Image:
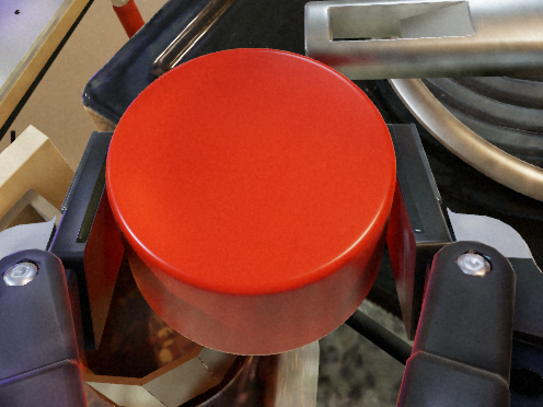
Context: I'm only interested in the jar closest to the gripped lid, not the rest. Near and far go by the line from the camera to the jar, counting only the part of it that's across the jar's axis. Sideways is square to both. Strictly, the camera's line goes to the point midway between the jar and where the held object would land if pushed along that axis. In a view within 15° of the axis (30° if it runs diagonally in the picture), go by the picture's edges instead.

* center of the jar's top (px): (137, 269)
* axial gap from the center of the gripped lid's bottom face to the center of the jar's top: 1.49 cm

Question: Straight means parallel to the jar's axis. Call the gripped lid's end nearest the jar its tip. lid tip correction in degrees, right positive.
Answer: 9

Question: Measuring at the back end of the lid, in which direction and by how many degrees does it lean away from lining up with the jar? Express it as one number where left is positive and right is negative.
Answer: -9°

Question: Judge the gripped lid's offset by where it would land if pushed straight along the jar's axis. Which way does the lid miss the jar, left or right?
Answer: right
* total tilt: 9°
